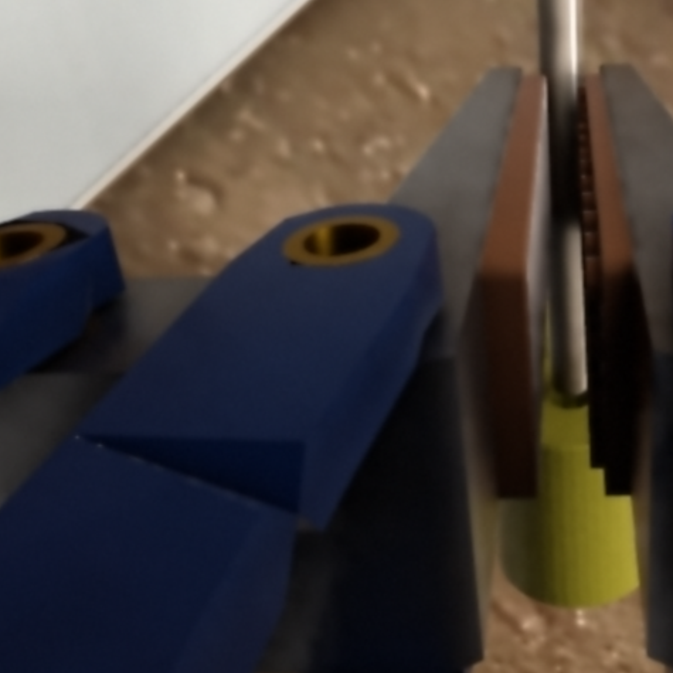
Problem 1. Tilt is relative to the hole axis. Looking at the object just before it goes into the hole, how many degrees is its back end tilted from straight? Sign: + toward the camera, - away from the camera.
+3°
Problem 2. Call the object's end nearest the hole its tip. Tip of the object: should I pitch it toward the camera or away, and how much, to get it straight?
Toward, 3°
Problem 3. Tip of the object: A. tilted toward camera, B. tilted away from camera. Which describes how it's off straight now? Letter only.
B
